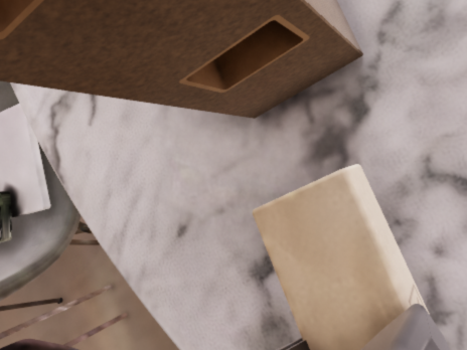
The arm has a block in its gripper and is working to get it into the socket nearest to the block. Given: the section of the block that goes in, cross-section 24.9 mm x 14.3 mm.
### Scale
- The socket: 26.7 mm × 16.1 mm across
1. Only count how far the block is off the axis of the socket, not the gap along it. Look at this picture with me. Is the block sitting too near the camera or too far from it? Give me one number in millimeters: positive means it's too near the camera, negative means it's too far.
-3.2 mm
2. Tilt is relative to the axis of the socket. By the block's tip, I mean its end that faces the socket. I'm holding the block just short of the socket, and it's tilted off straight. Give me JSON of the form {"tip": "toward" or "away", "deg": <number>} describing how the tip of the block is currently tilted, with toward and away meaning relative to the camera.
{"tip": "toward", "deg": 3}
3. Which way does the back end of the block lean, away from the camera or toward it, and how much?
Away from the camera, 3 degrees.
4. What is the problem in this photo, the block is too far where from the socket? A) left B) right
B
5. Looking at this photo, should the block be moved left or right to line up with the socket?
It should be moved left.
